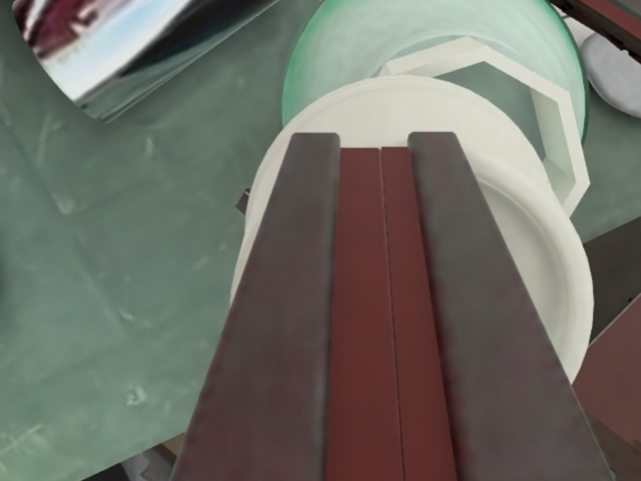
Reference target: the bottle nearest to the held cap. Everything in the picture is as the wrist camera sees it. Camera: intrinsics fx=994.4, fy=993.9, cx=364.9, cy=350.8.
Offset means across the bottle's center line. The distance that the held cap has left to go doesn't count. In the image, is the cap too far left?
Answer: Yes
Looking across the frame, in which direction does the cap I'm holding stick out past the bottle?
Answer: To the left.
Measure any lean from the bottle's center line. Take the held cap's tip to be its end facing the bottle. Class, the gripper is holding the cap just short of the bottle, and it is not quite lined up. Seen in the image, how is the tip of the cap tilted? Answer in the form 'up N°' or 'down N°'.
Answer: up 3°
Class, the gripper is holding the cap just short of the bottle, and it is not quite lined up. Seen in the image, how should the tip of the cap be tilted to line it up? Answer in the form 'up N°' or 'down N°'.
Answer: down 3°
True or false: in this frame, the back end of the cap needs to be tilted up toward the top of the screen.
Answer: True
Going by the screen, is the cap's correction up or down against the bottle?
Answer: The correction is up on the screen.
